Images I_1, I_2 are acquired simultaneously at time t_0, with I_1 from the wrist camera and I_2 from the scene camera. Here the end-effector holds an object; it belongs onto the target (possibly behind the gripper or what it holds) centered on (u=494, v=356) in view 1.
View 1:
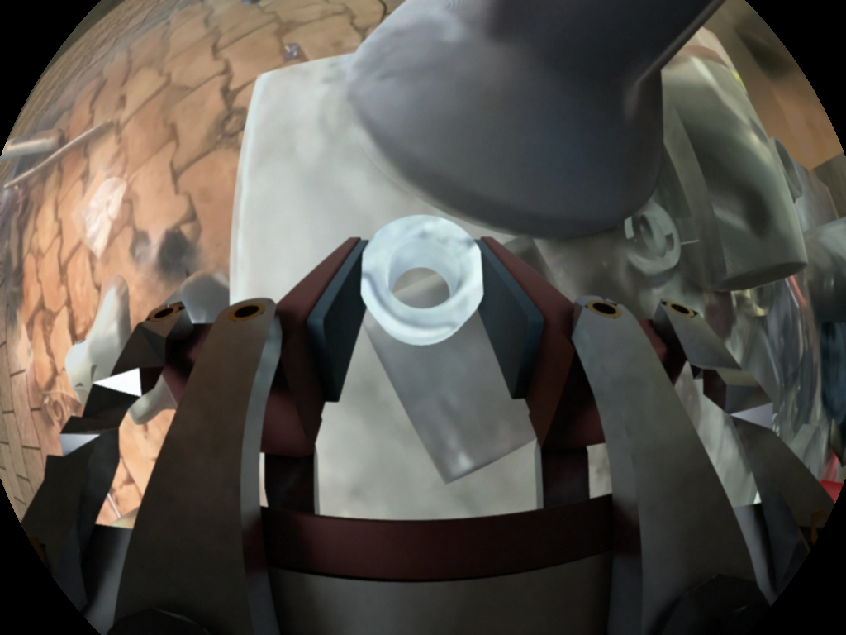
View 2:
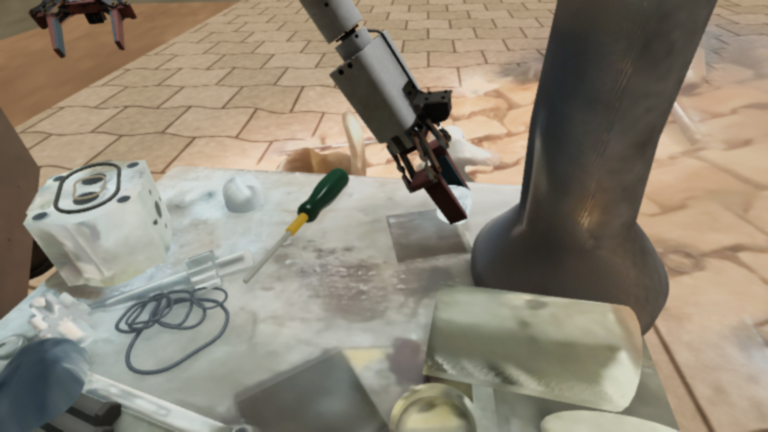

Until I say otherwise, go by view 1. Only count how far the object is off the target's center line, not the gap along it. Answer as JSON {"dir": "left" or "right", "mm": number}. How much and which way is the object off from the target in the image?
{"dir": "left", "mm": 30}
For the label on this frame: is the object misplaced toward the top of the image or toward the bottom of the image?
Top
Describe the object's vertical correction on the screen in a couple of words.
Move it down
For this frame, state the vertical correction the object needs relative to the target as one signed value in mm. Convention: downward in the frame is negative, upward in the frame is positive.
-24 mm
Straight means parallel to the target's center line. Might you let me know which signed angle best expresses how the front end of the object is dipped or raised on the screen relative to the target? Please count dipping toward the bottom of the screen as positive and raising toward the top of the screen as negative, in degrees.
+4°
